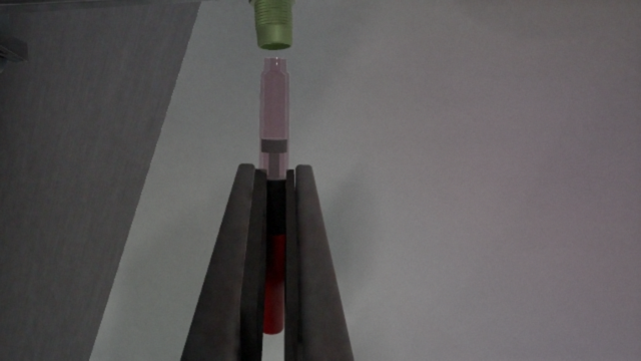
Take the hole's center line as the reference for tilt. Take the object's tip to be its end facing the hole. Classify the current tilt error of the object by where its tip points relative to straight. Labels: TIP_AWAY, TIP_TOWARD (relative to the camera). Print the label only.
TIP_TOWARD

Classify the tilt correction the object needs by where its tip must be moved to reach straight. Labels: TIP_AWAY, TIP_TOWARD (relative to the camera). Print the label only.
TIP_AWAY

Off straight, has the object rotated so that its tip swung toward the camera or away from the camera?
Toward the camera

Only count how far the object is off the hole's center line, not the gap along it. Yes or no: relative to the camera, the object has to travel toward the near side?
Yes

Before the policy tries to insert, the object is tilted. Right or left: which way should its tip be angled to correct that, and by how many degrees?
Left, 4.2 degrees
